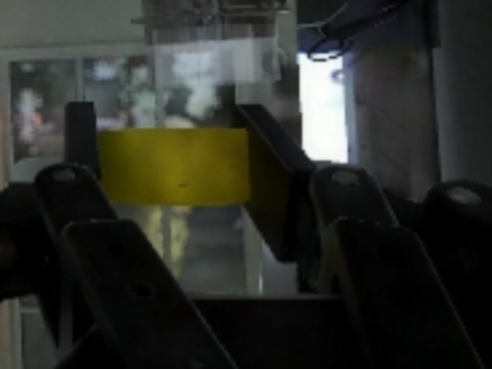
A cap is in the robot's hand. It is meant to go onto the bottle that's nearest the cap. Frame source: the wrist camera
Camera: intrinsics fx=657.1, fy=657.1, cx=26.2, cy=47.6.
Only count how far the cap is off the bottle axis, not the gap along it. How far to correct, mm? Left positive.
-9.9 mm

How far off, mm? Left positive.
9.9 mm

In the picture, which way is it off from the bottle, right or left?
left

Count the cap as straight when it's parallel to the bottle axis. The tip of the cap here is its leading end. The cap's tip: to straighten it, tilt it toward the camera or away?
Toward, by 8°.

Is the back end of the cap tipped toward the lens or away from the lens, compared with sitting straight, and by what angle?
Toward the lens, 8°

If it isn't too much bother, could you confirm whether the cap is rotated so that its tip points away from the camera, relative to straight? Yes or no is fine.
Yes
